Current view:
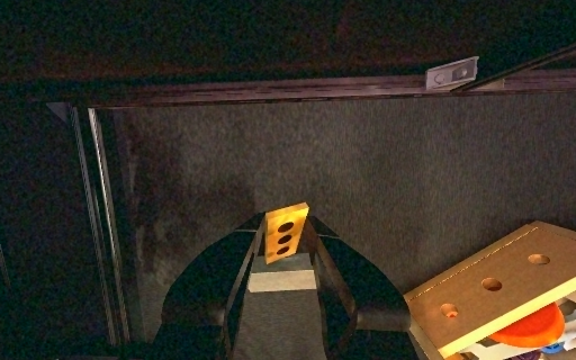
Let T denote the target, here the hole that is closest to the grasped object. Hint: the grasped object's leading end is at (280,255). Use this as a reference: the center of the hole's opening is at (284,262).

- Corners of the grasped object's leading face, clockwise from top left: (264,258), (292,248), (295,253), (266,264)
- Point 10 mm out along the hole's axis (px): (283,257)
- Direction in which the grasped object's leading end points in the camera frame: [-0.10, 0.71, 0.70]
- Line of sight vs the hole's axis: 26.3°
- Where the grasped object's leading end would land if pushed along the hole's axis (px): (283,267)
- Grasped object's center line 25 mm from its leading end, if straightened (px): (276,241)
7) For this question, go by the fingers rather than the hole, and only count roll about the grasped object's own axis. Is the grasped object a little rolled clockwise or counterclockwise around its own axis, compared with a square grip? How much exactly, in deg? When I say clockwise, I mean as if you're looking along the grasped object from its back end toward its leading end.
25.7° counterclockwise
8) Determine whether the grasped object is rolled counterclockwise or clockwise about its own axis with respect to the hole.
Counterclockwise
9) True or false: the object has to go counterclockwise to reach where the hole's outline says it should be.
False.
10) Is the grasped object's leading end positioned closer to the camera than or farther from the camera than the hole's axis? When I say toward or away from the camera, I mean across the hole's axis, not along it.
Closer
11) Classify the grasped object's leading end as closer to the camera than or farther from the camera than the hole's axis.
Closer
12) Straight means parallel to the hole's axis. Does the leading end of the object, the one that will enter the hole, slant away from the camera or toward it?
away
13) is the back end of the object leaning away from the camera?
no
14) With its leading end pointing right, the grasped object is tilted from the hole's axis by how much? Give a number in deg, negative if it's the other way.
-9.9
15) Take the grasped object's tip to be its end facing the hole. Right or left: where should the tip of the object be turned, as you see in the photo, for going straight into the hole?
right
